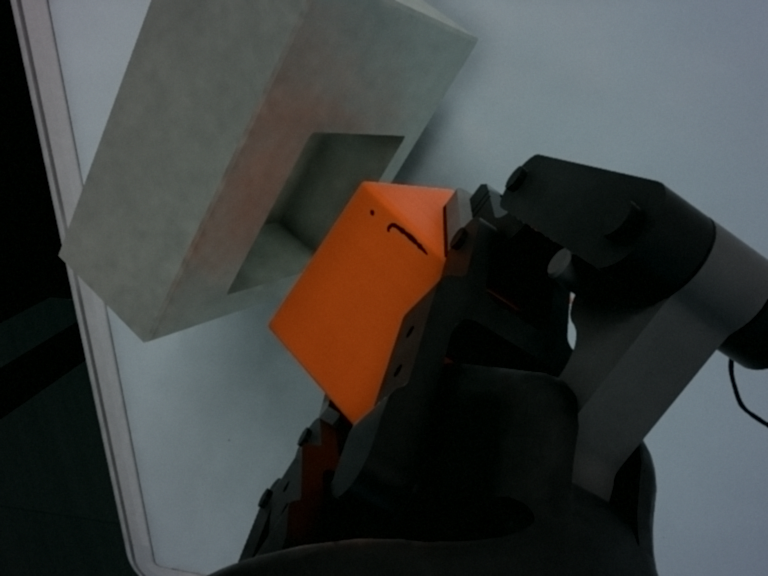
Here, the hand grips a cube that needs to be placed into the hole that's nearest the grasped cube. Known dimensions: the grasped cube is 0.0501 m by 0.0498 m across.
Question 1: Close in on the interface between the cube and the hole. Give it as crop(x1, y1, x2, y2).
crop(140, 60, 500, 420)
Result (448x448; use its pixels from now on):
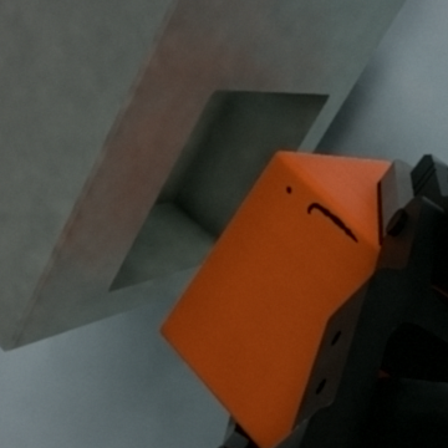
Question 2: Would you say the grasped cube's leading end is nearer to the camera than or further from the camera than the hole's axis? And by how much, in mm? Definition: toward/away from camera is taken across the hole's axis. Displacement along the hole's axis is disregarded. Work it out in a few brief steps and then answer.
Leading end at (278, 240), hole at (225, 187)
Gap along the axis ≈ 15.1 mm
Pushed straight in, it lands at (232, 200)
Its miss has a component of 13.2 px further from the camera
Scale that way ≈ 1.68 px/mm
Offset = 13.2 / 1.68 = 7.9 mm
=> Further, 7.9 mm
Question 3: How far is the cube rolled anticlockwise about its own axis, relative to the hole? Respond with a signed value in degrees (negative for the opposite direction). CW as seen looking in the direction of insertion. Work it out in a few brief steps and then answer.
Across its leading end, its midline runs from (224, 316) to (338, 154)
Matched to the hole, that would run from (226, 316) to (336, 154)
So it's rolled about 2° clockwise
=> -2
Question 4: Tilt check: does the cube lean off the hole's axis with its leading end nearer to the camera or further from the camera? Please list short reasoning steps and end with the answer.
Leading end at (278, 240)
20 mm back along its center line: (336, 298)
If it were straight, that would be at (342, 294)
The difference has a component of 1.6 px nearer to the camera
At about 0.92 px/mm, that's 1.6 / 0.92 = 1.7 mm
Its back end leans asin(1.7 / 20) = 5° that way, so its leading end points further from the camera
=> Further
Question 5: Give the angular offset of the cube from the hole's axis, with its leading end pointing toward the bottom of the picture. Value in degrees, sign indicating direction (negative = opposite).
-5
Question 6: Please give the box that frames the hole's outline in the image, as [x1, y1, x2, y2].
[106, 89, 331, 293]
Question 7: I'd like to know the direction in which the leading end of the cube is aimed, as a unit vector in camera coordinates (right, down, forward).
[-0.66, -0.67, 0.33]
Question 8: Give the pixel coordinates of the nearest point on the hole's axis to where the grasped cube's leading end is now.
(273, 228)
